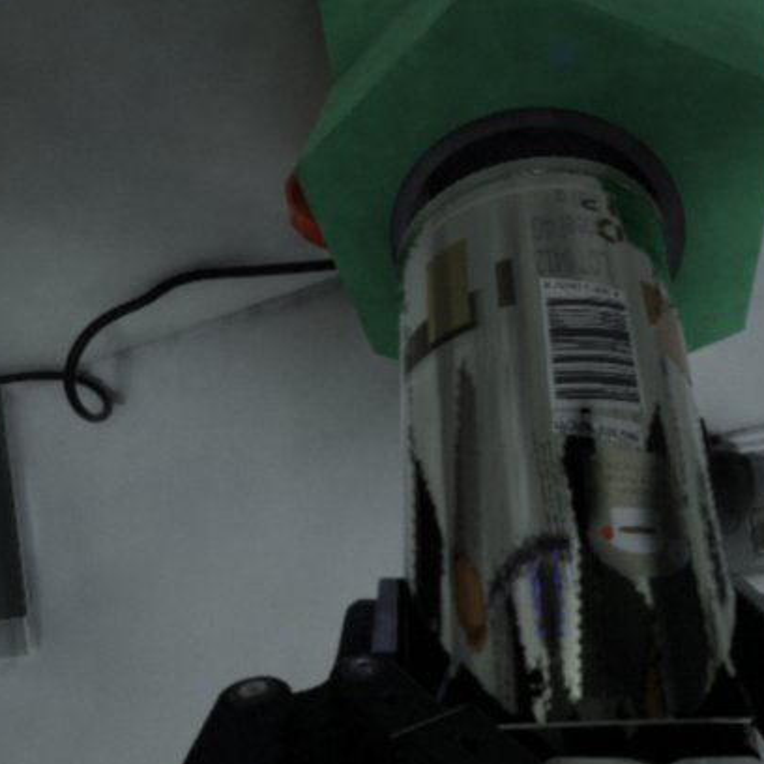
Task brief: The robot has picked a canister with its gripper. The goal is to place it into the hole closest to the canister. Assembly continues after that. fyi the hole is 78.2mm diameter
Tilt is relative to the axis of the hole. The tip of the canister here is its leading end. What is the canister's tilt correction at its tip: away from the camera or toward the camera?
The tip needs 10.5° away from the camera.
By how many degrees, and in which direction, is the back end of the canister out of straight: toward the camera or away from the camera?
10.5°, away from the camera
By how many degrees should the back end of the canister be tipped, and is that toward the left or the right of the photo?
10.7°, toward the left.
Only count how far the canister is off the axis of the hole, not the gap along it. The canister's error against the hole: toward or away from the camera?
Toward
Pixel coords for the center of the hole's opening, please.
(530, 256)
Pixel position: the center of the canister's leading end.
(526, 266)
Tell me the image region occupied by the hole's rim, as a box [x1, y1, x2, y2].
[405, 128, 666, 348]
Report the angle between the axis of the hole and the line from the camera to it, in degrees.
38.0
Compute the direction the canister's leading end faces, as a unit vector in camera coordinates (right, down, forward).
[-0.03, -0.93, 0.36]
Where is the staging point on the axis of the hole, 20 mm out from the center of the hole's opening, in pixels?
(525, 301)
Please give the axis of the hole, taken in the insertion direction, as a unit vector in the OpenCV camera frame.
[0.17, -0.84, 0.51]
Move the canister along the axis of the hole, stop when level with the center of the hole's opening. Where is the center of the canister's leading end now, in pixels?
(531, 233)
